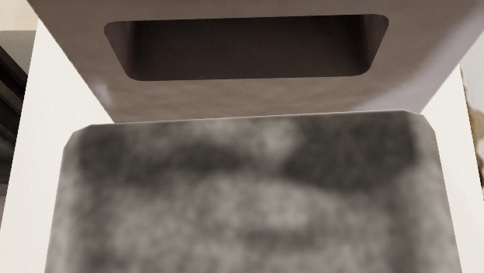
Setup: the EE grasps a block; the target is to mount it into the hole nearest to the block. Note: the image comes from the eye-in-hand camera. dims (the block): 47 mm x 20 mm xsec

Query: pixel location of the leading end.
(247, 141)

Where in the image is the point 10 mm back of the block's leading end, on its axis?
(248, 209)

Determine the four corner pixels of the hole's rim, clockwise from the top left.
(98, 21), (393, 13), (366, 76), (129, 81)

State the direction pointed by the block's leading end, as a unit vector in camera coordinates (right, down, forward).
[0.00, -0.91, 0.41]

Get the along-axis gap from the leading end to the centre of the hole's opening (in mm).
22

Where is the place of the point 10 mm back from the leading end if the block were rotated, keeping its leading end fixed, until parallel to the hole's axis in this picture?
(248, 210)

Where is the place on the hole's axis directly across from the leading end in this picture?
(247, 166)

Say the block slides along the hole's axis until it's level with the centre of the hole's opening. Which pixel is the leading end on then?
(246, 13)

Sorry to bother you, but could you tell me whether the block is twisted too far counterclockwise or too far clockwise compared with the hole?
Counterclockwise

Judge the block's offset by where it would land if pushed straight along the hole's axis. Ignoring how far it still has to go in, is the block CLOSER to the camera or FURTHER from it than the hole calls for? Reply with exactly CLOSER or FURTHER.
CLOSER

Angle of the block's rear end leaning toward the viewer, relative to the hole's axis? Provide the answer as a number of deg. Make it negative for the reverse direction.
+3

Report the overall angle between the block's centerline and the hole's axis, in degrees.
3
